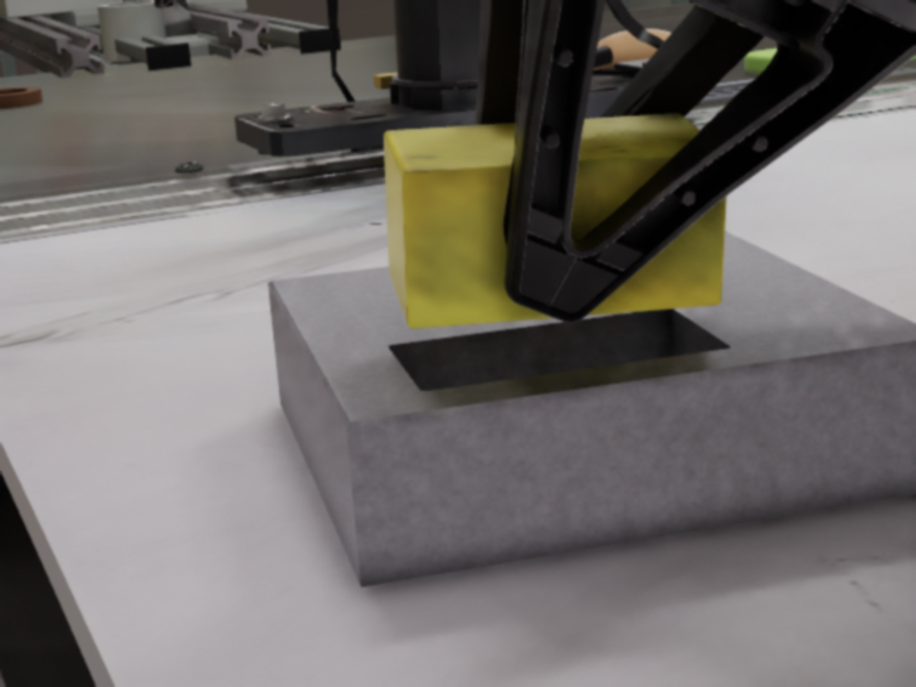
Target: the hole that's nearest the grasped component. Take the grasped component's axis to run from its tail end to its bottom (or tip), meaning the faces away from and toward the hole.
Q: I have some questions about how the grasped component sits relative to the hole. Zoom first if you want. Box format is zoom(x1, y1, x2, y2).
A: zoom(290, 0, 860, 570)
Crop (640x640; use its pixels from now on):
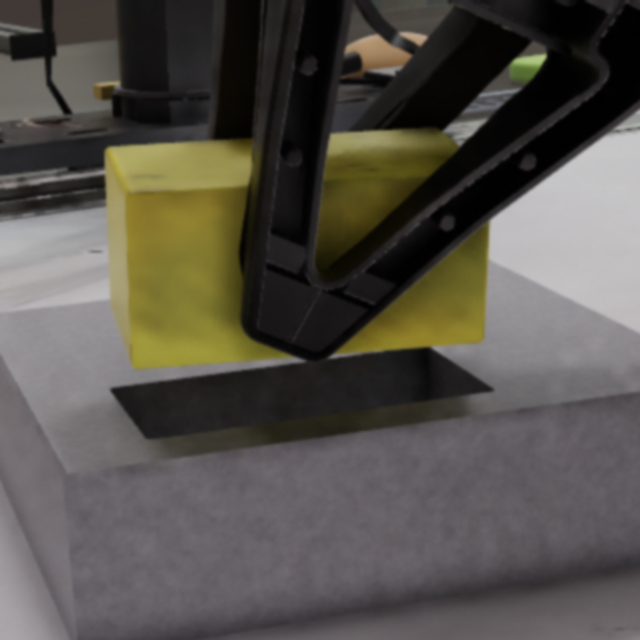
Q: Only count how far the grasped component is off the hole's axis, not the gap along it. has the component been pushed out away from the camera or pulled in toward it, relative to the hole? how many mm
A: pushed out away from the camera, 2.4 mm
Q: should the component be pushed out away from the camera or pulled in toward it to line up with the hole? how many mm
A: pulled in toward the camera, 2.4 mm
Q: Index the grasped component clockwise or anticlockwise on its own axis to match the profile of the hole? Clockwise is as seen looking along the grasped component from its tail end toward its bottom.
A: anticlockwise
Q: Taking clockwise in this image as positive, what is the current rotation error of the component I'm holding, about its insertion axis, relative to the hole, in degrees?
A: +5°
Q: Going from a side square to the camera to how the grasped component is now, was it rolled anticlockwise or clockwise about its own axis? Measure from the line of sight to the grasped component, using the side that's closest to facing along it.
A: anticlockwise
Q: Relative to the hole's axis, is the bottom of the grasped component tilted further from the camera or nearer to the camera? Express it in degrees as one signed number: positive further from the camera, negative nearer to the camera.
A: +5
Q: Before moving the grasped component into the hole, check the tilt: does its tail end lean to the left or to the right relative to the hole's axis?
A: right
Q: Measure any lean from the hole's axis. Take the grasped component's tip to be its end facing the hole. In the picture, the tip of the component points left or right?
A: left
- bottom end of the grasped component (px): (291, 326)
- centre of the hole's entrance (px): (297, 389)
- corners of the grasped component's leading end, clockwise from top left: (109, 309), (433, 285), (485, 344), (131, 372)
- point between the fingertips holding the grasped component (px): (261, 301)
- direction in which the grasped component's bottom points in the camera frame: [0.02, 0.92, 0.38]
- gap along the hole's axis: 10.3 mm
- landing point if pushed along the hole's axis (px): (294, 385)
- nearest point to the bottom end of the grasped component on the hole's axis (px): (294, 330)
